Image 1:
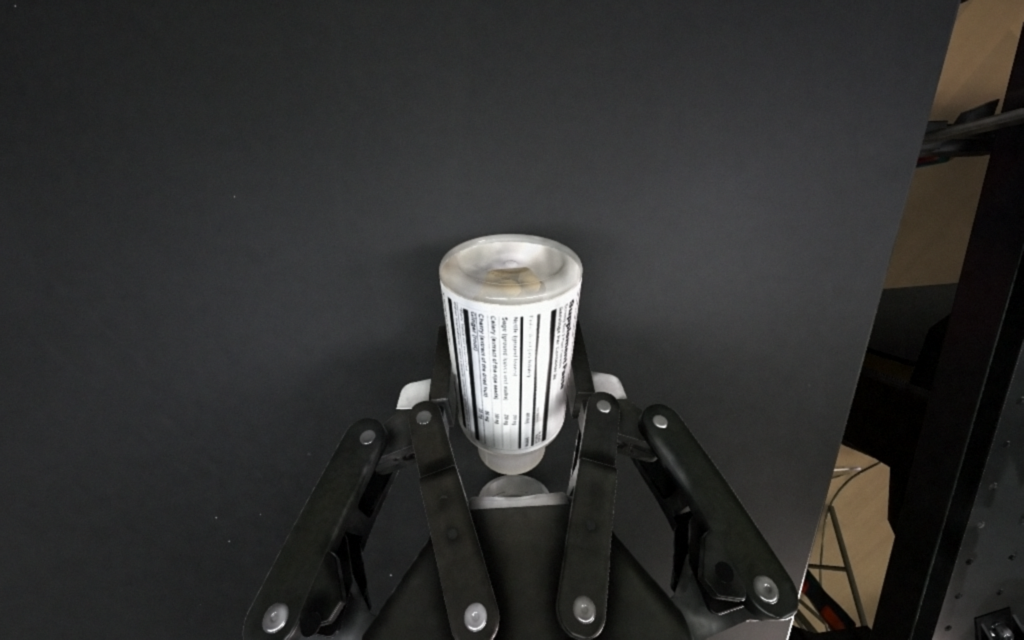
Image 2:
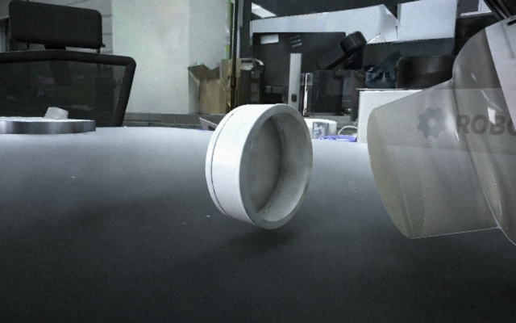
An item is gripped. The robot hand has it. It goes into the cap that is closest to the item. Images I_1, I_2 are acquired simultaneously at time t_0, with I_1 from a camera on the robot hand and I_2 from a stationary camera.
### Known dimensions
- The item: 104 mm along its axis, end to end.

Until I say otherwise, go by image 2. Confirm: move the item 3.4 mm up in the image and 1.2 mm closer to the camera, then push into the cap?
Not yet. That move goes the wrong way. Tilt the item's rear end 21 deg down in the image and 3 deg farther from the camera, pivoting on its leading end. Move the item 3.4 mm down in the image and 1.2 mm closer to the camera. Then push it straight in.

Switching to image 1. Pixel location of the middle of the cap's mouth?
(514, 498)

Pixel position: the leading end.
(511, 443)

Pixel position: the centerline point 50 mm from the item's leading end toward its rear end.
(511, 372)

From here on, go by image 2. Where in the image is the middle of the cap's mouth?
(281, 167)

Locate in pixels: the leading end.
(398, 170)

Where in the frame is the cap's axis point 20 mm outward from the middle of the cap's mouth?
(338, 175)

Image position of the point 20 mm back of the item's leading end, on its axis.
(485, 148)

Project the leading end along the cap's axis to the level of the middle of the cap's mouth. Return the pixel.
(284, 157)

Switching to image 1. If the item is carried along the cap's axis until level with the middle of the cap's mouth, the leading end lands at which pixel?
(511, 502)
